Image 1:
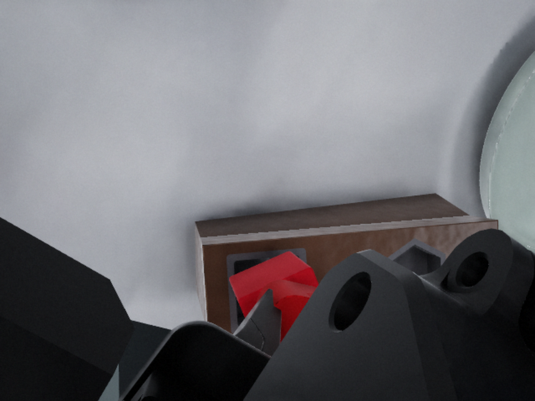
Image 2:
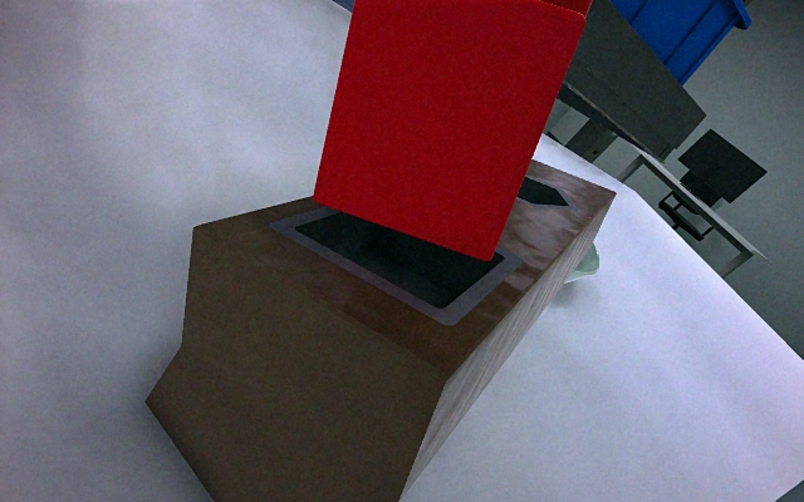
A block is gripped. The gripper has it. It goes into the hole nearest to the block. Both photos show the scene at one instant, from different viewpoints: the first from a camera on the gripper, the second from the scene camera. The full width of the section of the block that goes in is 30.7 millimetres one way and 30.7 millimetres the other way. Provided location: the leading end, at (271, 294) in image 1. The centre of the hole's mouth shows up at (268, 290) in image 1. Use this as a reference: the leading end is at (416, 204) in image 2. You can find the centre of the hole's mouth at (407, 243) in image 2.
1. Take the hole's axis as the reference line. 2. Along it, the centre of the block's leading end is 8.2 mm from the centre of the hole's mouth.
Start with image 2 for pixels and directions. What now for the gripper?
Twist the block 19 degrees clockwise, as seen from its rear end. Move the block 1 mm to the right. Then slide it straight in.
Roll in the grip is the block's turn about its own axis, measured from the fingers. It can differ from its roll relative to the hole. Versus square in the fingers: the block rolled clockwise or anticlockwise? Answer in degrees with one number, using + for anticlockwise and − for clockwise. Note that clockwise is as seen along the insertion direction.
-35
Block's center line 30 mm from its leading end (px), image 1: (286, 314)
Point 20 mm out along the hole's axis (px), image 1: (277, 302)
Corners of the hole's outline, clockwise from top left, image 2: (291, 228), (383, 198), (506, 257), (441, 310)
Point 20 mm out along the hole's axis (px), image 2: (437, 145)
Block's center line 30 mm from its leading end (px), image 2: (468, 36)
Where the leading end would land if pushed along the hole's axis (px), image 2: (404, 242)
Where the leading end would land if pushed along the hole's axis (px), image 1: (268, 289)
